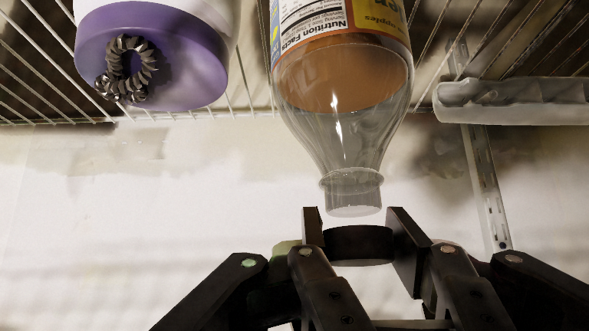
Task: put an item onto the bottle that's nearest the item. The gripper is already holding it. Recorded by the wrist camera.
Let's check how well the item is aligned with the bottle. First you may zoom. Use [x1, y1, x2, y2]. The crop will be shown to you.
[290, 160, 410, 280]
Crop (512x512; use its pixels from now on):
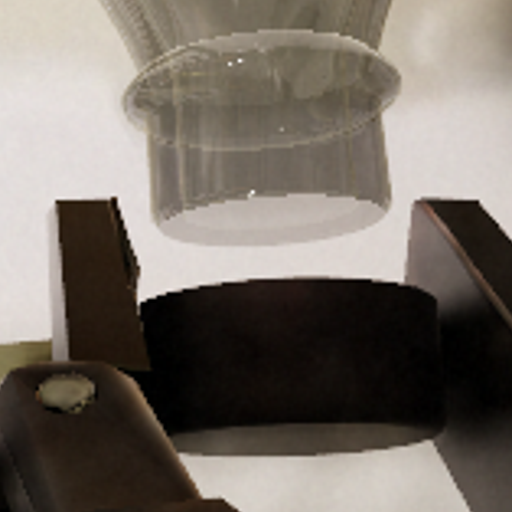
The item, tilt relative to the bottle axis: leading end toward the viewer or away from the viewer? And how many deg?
away, 1 deg
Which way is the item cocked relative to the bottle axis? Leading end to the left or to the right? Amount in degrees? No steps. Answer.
0 deg
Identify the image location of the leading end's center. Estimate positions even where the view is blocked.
(280, 308)
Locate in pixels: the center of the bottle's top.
(270, 224)
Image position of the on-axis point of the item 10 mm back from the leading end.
(288, 412)
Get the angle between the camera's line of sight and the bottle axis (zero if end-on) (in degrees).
77 deg
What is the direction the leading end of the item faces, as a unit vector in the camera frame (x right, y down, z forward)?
[-0.01, -0.93, 0.36]
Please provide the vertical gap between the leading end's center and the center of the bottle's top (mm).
9 mm
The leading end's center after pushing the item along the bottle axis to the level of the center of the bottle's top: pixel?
(273, 216)
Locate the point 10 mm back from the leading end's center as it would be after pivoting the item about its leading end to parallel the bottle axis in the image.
(288, 412)
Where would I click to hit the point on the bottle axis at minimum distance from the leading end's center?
(277, 314)
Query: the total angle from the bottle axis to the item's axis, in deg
1 deg
